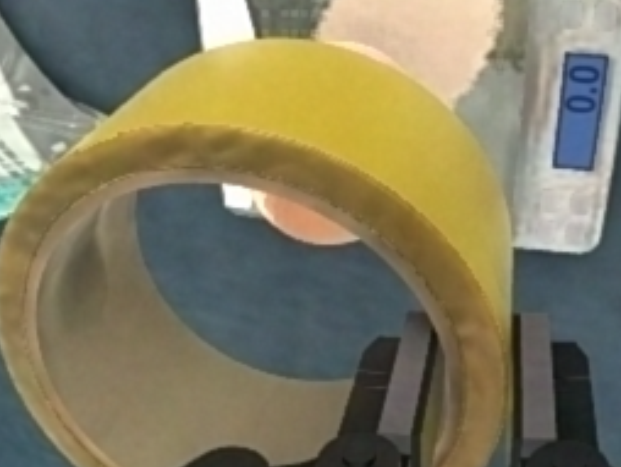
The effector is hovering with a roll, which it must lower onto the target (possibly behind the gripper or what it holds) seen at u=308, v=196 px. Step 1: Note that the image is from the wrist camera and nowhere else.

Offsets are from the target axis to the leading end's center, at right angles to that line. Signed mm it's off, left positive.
-2 mm
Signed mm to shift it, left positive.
2 mm
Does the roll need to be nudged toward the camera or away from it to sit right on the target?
Toward it
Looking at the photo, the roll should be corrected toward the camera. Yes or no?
Yes
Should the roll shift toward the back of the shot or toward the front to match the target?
Toward the front
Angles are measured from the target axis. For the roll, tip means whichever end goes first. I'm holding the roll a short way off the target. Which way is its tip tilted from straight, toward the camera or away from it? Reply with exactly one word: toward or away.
away
